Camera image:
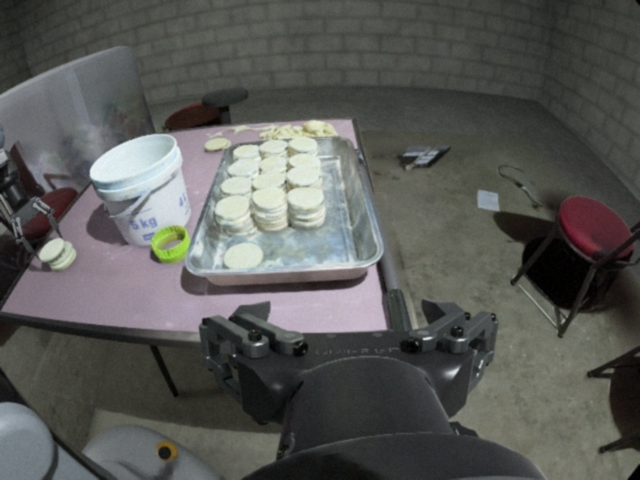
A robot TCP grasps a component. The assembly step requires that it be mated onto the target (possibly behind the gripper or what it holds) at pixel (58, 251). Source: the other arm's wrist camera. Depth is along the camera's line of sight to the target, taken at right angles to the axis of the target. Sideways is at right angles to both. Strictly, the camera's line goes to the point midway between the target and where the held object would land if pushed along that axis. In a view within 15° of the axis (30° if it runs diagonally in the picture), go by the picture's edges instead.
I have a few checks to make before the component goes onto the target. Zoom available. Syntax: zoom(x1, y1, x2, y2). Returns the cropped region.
zoom(20, 220, 120, 320)
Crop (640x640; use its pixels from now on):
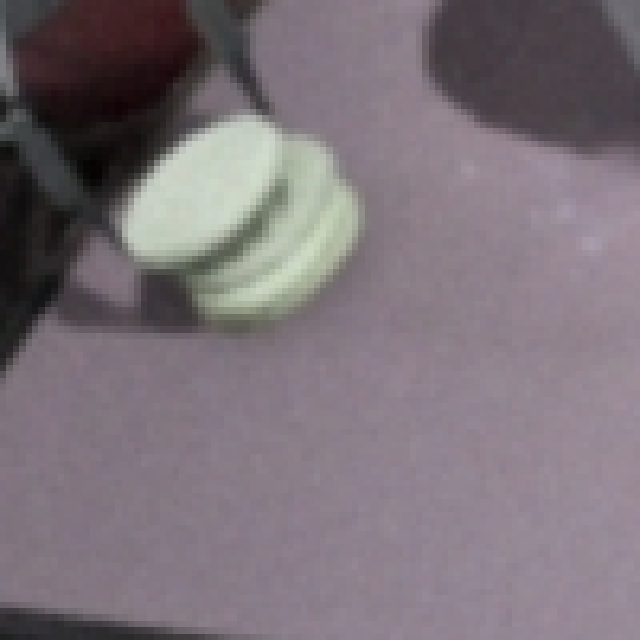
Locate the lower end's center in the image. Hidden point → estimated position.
(208, 200)
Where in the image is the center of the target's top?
(244, 201)
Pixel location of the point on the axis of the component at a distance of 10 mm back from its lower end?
(194, 179)
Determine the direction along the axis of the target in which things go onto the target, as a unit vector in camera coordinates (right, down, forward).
[0.03, 0.74, 0.67]
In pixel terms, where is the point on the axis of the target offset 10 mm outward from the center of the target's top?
(231, 180)
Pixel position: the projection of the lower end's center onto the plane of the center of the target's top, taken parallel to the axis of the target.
(220, 217)
